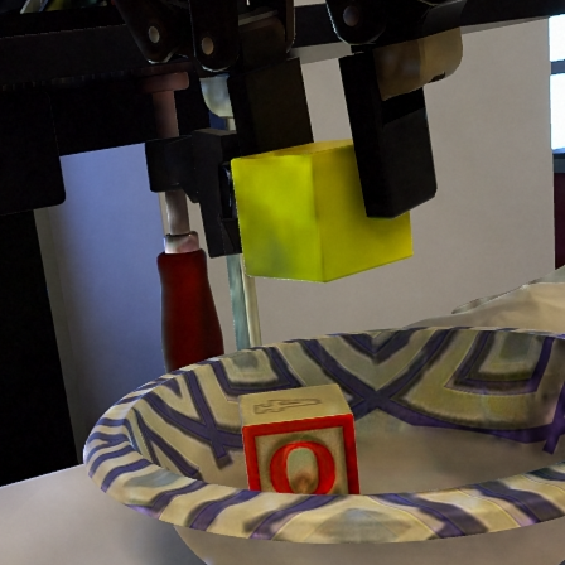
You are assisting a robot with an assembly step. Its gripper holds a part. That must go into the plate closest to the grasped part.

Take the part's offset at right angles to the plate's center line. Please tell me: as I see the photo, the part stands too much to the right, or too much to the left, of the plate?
Too much to the left
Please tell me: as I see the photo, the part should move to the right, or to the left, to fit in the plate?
To the right
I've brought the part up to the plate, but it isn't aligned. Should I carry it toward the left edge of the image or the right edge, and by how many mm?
The right edge, 8 mm
